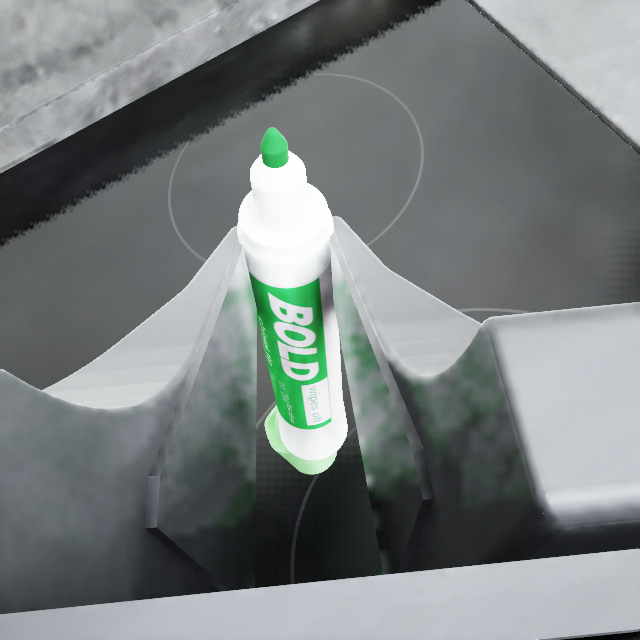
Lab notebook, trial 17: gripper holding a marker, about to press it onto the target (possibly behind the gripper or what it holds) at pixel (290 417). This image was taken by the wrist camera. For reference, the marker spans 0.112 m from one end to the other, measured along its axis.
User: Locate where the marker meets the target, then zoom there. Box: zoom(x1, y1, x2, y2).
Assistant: zoom(200, 340, 370, 510)
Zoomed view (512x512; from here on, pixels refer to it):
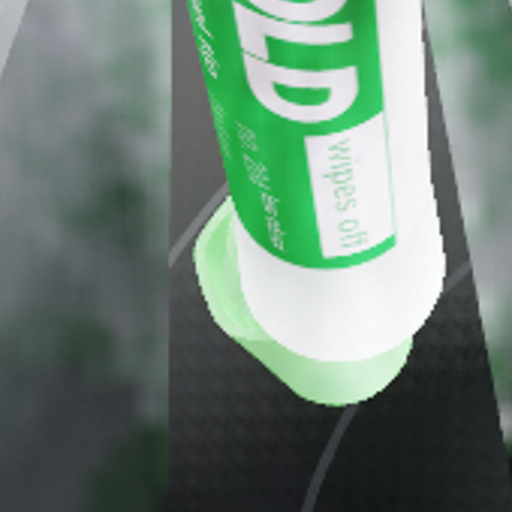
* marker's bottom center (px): [342, 266]
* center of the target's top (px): [273, 232]
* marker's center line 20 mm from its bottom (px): [328, 171]
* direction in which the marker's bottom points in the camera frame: [0.05, 0.53, 0.85]
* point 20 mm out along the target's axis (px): [214, 146]
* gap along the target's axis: 3.4 mm
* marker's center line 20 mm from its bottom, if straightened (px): [287, 179]
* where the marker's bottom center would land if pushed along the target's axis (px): [350, 280]

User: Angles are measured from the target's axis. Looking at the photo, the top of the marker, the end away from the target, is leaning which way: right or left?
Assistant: right

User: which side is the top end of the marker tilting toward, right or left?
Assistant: right

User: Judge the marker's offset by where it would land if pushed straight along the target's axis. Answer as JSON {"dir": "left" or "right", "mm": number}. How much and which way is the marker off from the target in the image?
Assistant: {"dir": "right", "mm": 7.7}

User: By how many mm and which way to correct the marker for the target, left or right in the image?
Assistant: 7.7 mm left

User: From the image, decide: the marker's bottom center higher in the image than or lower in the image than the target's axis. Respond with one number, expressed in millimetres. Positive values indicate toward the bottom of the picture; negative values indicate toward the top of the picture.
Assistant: +5.6

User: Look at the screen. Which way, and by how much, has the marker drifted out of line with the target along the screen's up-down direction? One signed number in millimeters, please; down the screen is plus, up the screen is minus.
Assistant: +5.6 mm

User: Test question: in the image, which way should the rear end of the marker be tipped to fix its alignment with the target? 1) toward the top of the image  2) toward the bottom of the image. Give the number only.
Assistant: 2

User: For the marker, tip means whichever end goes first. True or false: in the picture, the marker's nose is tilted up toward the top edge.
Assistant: False
